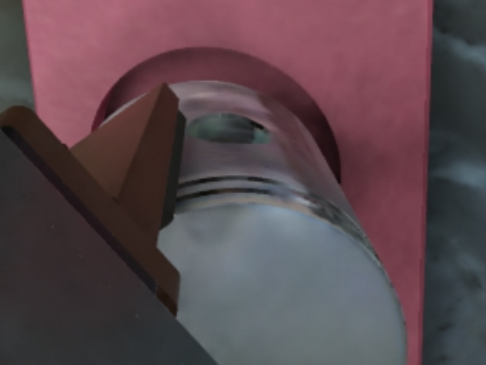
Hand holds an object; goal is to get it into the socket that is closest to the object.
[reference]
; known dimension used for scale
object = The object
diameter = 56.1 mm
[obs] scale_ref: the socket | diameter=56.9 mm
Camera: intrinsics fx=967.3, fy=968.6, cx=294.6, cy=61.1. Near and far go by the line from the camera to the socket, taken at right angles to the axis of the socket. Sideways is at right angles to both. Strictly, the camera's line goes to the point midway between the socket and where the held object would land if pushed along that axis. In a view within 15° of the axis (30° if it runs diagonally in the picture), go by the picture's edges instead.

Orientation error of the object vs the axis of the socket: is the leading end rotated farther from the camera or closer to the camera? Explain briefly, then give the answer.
Leading end at (201, 206)
50 mm back along its center line: (224, 330)
If it were straight, that would be at (133, 353)
The difference has a component of 48.5 px closer to the camera
At about 4.91 px/mm, that's 48.5 / 4.91 = 9.9 mm
Its rear end leans asin(9.9 / 50) = 11° that way, so its leading end points farther from the camera
Answer: farther
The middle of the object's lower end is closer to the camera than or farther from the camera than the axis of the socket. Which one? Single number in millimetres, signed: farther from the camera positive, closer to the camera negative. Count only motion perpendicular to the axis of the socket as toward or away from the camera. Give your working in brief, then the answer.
Leading end at (201, 206), socket at (212, 167)
Gap along the axis ≈ 9.8 mm
Pushed straight in, it lands at (211, 185)
Its miss has a component of 16.4 px farther from the camera
Scale that way ≈ 3.93 px/mm
Offset = 16.4 / 3.93 = 4.2 mm
Answer: 4.2
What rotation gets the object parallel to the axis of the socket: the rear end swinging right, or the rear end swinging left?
left
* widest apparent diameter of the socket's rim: 257 px
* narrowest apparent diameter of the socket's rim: 225 px
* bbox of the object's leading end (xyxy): [66, 80, 329, 324]
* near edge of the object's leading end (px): (249, 87)
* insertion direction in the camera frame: [0.13, -0.35, 0.93]
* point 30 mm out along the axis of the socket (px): (179, 238)
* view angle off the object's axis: 24°
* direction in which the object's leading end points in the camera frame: [-0.17, -0.27, 0.95]
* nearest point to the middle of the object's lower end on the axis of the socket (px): (203, 188)
